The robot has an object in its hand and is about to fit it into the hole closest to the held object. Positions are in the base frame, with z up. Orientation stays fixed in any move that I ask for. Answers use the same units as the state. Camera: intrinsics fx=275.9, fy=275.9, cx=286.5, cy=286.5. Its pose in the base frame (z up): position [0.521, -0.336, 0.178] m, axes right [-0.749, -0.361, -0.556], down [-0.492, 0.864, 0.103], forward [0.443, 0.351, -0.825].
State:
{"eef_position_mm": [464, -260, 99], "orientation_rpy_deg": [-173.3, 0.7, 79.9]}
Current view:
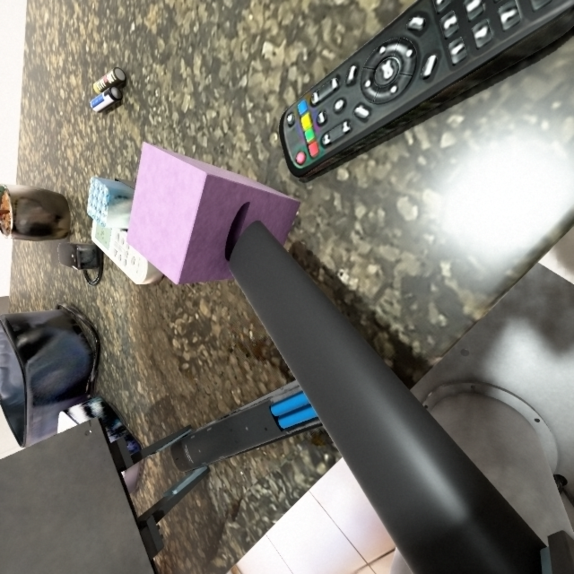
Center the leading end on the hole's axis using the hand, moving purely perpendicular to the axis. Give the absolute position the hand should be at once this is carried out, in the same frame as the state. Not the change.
[464, -266, 100]
